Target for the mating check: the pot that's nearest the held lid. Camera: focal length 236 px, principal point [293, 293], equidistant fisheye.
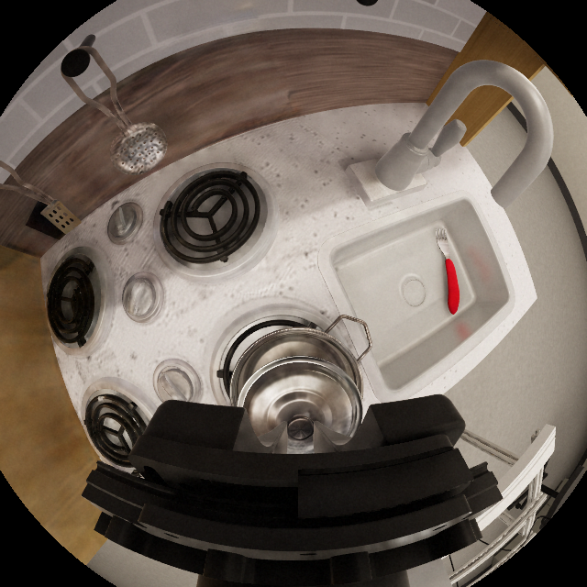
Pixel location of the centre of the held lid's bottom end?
[299, 416]

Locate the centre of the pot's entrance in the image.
[298, 395]

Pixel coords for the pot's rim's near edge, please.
[284, 331]

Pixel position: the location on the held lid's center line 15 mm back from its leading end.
[300, 425]

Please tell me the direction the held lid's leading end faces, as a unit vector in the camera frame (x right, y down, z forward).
[0.02, 0.12, 0.99]

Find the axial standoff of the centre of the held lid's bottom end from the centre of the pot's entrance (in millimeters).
5.8

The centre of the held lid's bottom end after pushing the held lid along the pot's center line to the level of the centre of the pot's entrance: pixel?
[299, 413]

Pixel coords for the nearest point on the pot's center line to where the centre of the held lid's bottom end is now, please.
[298, 397]

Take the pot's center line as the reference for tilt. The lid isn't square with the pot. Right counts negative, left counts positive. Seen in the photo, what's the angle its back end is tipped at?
4°

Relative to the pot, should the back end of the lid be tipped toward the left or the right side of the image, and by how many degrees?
Toward the right side, 4 degrees

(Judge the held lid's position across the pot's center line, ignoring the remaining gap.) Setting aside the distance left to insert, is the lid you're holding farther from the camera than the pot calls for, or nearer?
Farther
